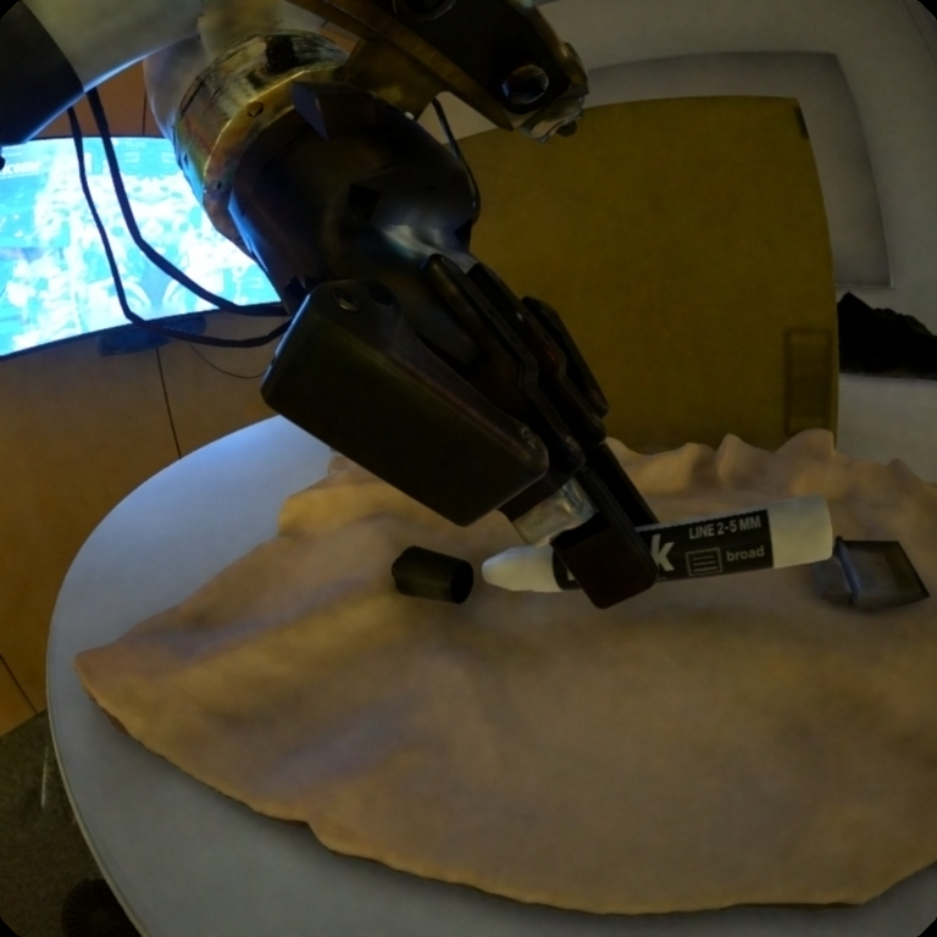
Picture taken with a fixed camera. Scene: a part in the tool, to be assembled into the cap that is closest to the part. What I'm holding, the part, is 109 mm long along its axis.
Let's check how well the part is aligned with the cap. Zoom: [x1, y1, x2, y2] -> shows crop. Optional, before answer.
[430, 490, 590, 650]
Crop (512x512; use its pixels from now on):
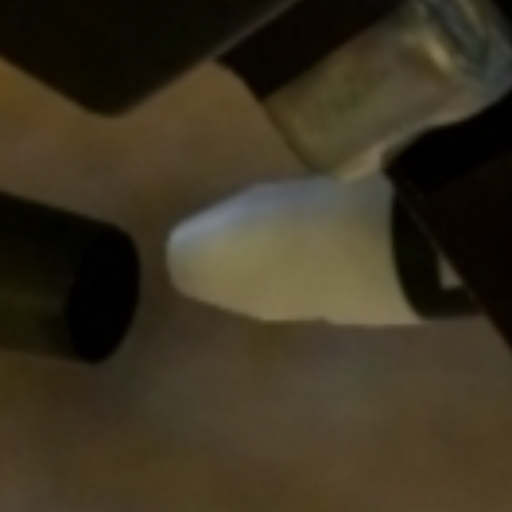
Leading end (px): (187, 258)
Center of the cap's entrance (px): (104, 296)
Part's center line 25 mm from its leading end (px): (394, 241)
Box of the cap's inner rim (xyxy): [67, 231, 139, 361]
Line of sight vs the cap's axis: 60°
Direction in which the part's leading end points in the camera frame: [-0.81, 0.19, 0.56]
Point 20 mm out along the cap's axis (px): (270, 332)
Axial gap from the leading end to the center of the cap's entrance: 7 mm
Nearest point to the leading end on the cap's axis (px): (156, 308)
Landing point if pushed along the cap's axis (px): (136, 248)
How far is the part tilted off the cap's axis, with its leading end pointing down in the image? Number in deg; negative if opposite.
13
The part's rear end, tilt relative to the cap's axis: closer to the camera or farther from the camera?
Closer
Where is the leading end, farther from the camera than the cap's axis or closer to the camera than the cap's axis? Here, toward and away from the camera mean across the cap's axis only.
Farther
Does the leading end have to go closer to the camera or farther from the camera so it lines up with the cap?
Closer
